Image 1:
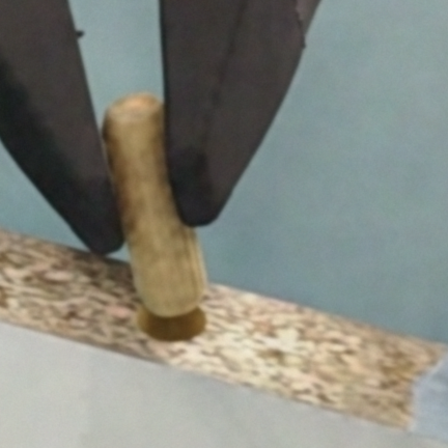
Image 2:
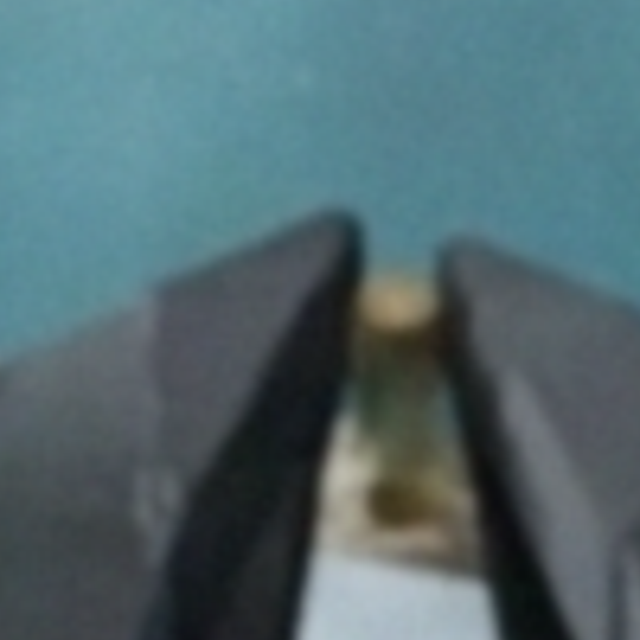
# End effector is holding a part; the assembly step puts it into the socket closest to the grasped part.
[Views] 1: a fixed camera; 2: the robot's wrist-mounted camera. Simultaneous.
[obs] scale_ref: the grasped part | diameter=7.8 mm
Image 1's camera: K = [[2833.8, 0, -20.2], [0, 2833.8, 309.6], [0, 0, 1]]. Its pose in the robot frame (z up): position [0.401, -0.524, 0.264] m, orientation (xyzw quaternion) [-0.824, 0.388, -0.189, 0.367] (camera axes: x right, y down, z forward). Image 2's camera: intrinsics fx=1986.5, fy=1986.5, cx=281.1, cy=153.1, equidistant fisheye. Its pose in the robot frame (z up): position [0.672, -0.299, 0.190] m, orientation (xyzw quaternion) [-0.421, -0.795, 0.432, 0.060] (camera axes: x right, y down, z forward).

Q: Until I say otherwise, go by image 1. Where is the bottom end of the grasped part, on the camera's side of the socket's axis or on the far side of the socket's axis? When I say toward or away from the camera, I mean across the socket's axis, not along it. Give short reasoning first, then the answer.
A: Image 1: bottom at [175, 302], socket at [171, 320]
Image 2: bottom at [394, 454], socket at [405, 498]
Let g be the gap along the axis, d the offset away from image 1's camera, and s the offset to the right in image 1
s ≈ 0.2 mm
In image 1 it looks 2.0 mm out along the axis: 0.75 g + 0.66 d = 2.0
In image 2 it looks 4.1 mm out along the axis: 0.66 g - 0.7 d + 0.28 s = 4.1
Solving: g = 4.2 mm, d = -1.8 mm
Final answer: camera's side
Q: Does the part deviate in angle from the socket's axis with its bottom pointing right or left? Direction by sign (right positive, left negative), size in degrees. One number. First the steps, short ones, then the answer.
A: Bottom at [175, 302]
20 mm back along its center line: [140, 145]
If it were straight, that would be at [189, 160]
The difference has a component of 49.6 px left
At about 9.39 px/mm, that's 49.6 / 9.39 = 5.3 mm
Its top leans asin(5.3 / 20) = 15° that way, so its bottom points right
Final answer: 15
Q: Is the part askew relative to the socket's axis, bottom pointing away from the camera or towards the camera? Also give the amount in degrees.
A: towards, 9°
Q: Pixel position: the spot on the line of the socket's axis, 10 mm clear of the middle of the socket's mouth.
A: [178, 251]
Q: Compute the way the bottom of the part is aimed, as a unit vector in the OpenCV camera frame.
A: [0.22, 0.84, 0.50]
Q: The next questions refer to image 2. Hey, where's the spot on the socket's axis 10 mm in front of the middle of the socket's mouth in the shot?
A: [379, 427]
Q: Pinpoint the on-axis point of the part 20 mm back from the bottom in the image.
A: [398, 329]
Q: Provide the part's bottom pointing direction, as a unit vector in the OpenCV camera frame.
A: [0.03, 0.63, 0.78]
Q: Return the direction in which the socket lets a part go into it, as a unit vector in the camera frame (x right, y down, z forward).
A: [0.27, 0.74, 0.62]
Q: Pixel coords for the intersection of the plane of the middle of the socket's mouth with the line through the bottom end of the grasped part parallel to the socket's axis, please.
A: [404, 483]
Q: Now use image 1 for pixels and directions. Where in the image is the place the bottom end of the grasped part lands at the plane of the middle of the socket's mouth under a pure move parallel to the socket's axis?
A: [172, 330]
